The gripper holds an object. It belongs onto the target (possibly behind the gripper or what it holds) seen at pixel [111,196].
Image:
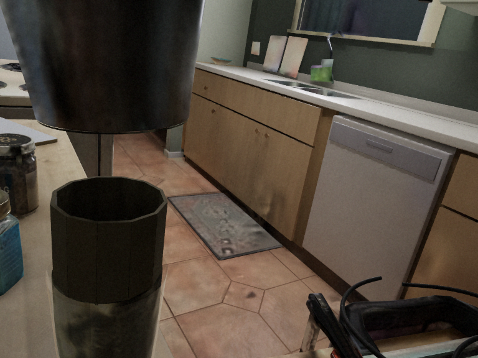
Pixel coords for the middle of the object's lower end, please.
(117, 116)
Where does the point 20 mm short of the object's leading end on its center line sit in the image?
(113, 54)
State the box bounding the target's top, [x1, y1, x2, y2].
[50, 175, 167, 223]
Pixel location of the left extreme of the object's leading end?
(36, 116)
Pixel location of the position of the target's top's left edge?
(50, 195)
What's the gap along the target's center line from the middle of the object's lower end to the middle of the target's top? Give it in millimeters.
33.2 mm
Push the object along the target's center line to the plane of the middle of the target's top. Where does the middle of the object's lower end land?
(114, 203)
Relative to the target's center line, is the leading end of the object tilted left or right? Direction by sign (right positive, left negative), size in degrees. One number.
+5
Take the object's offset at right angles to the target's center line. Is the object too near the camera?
Yes
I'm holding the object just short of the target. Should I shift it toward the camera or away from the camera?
I should shift it away from the camera.
